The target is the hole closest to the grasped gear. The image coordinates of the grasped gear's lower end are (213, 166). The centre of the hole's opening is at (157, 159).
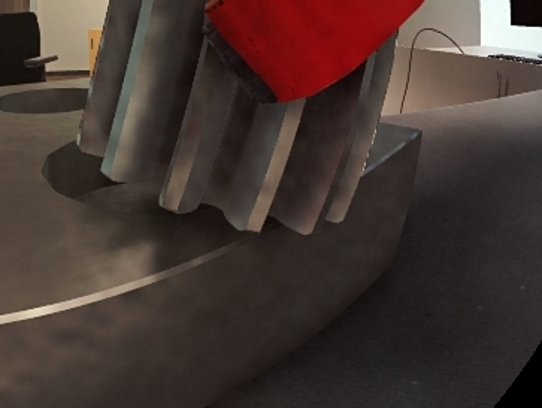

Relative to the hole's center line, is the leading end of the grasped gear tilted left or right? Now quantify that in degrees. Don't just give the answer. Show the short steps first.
Leading end at (213, 166)
10 mm back along its center line: (233, 102)
If it were straight, that would be at (215, 101)
The difference has a component of 18.0 px right
At about 6.75 px/mm, that's 18.0 / 6.75 = 2.7 mm
Its top leans asin(2.7 / 10) = 16° that way, so its leading end points left
So: left, 16°
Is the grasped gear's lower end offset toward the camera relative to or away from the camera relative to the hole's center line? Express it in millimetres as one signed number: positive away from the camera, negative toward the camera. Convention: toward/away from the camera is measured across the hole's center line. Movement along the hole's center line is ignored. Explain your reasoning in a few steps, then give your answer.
Leading end at (213, 166), hole at (157, 159)
Gap along the axis ≈ 6.1 mm
Pushed straight in, it lands at (211, 202)
Its miss has a component of 42.9 px toward the camera
Scale that way ≈ 2.23 px/mm
Offset = 42.9 / 2.23 = 19.2 mm
So: -19.2
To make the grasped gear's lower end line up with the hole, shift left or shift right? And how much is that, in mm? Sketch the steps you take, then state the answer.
Leading end at (213, 166), hole at (157, 159)
Gap along the axis ≈ 6.1 mm
Pushed straight in, it lands at (211, 202)
Its miss has a component of 54.1 px right
Scale that way ≈ 5.57 px/mm
Offset = 54.1 / 5.57 = 9.7 mm
So: left, 9.7 mm
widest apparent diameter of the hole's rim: 232 px
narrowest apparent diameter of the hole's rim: 87 px
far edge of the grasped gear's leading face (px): (203, 134)
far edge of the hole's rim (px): (163, 127)
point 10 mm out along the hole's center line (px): (157, 111)
